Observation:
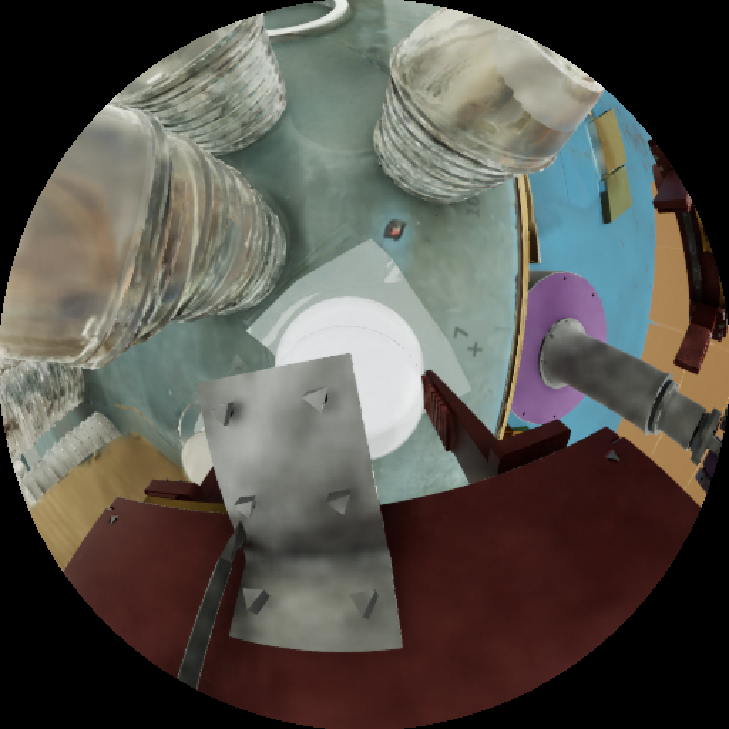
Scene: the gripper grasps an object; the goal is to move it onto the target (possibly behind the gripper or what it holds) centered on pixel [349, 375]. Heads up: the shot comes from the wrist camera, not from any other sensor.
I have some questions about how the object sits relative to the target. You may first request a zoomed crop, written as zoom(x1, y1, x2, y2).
zoom(150, 230, 470, 550)
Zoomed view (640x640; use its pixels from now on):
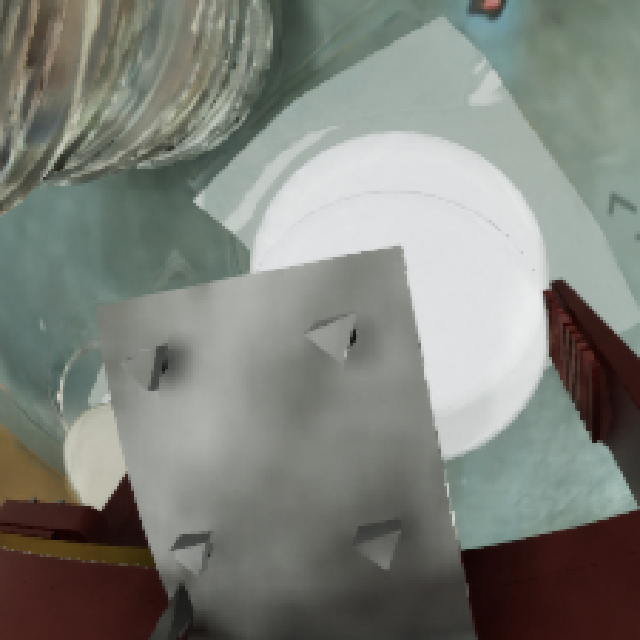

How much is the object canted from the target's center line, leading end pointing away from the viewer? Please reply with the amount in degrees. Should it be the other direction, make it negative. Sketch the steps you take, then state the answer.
If it were straight, the object would be seen about 28° from end-on
It's seen about 29° from end-on
Its rear end leans 29 - 28 = 1° away from the viewer, so its leading end points toward the viewer
=> -1

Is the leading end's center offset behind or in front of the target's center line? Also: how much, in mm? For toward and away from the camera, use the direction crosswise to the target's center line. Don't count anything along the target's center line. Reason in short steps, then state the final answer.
Leading end at (396, 346), target at (398, 291)
Gap along the axis ≈ 6.8 mm
Pushed straight on, it lands at (396, 334)
Its miss has a component of 43.7 px away from the viewer
Scale that way ≈ 3.27 px/mm
Offset = 43.7 / 3.27 = 13.4 mm
=> behind, 13.4 mm
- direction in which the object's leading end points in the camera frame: [-0.05, -0.35, 0.93]
